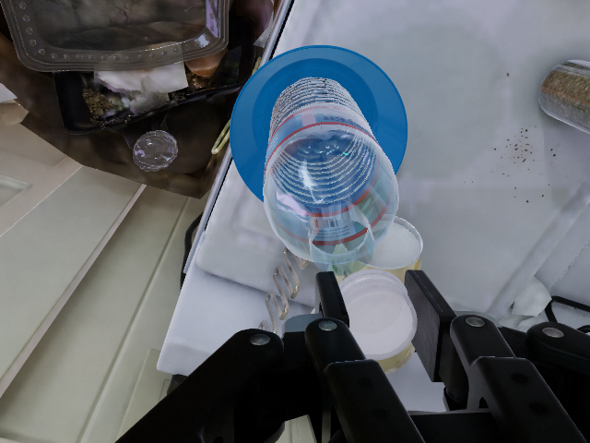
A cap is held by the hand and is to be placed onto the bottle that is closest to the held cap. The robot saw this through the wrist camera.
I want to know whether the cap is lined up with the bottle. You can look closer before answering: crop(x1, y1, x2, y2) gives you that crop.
crop(280, 170, 510, 400)
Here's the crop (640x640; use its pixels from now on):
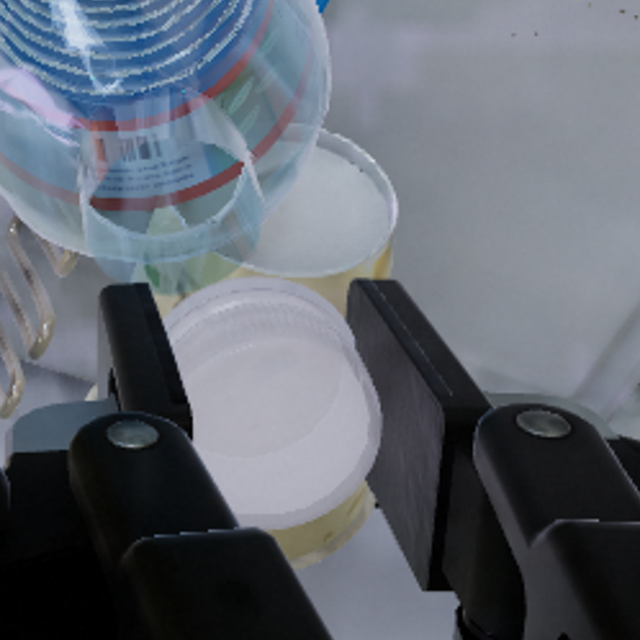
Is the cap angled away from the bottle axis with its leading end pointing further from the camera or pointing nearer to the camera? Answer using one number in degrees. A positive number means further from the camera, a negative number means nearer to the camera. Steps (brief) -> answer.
If it were straight, the cap would be seen about 38° from end-on
It's seen about 31° from end-on
Its tail end leans 38 - 31 = 7° nearer to the camera, so its leading end points further from the camera
=> 7
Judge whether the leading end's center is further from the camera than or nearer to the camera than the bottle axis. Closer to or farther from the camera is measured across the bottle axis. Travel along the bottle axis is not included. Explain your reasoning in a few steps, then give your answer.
Leading end at [249, 376], bottle at [174, 220]
Gap along the axis ≈ 15.1 mm
Pushed straight on, it lands at [230, 311]
Its miss has a component of 102.2 px further from the camera
Scale that way ≈ 6.21 px/mm
Offset = 102.2 / 6.21 = 16.5 mm
=> Further
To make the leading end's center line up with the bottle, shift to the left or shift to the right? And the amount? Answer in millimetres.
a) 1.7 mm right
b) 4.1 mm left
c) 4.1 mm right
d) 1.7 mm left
b
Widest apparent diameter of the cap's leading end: 221 px
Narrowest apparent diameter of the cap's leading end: 192 px
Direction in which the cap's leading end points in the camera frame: [-0.03, -0.33, 0.94]
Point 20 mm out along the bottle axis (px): [194, 301]
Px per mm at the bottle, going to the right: 7.5
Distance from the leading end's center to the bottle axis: 17.0 mm
